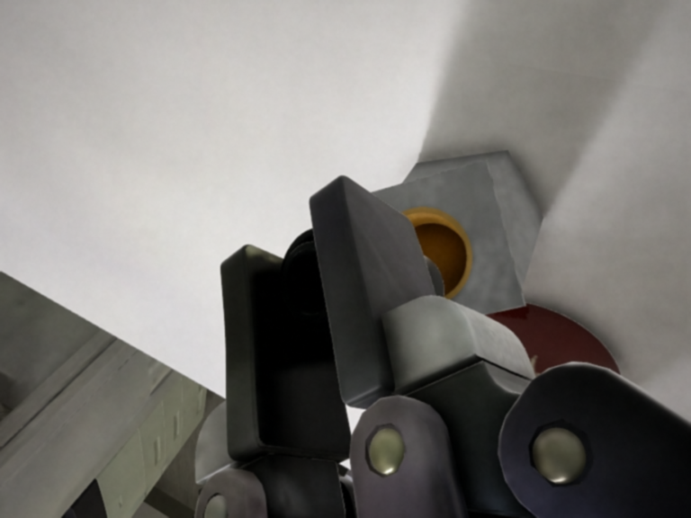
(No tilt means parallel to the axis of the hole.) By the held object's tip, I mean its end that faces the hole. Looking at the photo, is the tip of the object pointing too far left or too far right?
It's pointing too far right.
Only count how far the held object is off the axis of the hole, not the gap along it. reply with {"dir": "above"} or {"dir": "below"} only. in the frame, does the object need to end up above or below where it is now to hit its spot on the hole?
{"dir": "above"}
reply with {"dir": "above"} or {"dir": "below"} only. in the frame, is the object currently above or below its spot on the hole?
{"dir": "below"}
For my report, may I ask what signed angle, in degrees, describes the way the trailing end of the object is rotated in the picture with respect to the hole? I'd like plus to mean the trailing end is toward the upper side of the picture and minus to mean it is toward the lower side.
+2°
